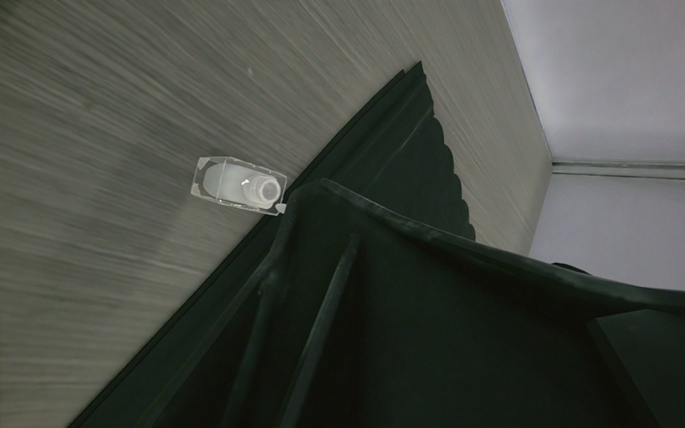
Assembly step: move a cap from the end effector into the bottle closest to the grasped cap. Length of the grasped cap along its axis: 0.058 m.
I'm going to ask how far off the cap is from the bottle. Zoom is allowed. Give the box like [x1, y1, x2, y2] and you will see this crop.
[220, 160, 320, 260]
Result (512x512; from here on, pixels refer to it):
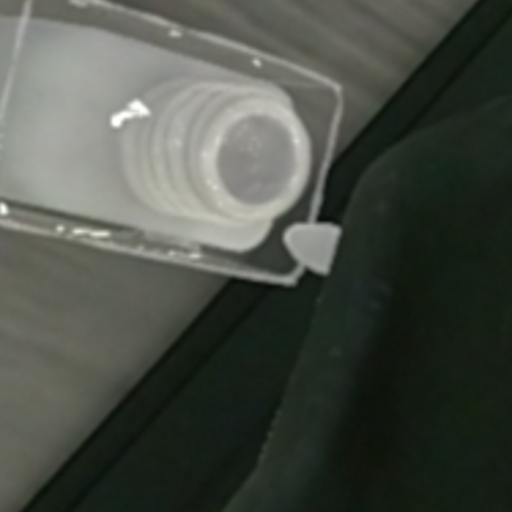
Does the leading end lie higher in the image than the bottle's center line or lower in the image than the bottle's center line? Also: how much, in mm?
5.6 mm lower
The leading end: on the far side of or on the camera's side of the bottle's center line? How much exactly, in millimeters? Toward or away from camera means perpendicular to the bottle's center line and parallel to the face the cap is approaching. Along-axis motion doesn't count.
4.6 mm to the far side
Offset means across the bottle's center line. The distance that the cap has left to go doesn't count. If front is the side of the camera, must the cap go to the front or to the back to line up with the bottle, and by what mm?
To the front, 4.6 mm.
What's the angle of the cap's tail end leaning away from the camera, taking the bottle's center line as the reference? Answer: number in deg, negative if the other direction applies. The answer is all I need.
-2
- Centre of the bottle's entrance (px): (259, 159)
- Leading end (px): (297, 236)
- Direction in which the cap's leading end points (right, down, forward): [-0.65, -0.23, 0.72]
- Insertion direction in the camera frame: [-0.70, -0.14, 0.70]
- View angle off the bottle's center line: 32 degrees
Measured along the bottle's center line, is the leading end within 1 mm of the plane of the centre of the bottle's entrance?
Yes
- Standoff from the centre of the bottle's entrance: 0.6 mm
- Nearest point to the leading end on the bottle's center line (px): (262, 160)
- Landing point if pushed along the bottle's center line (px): (293, 235)
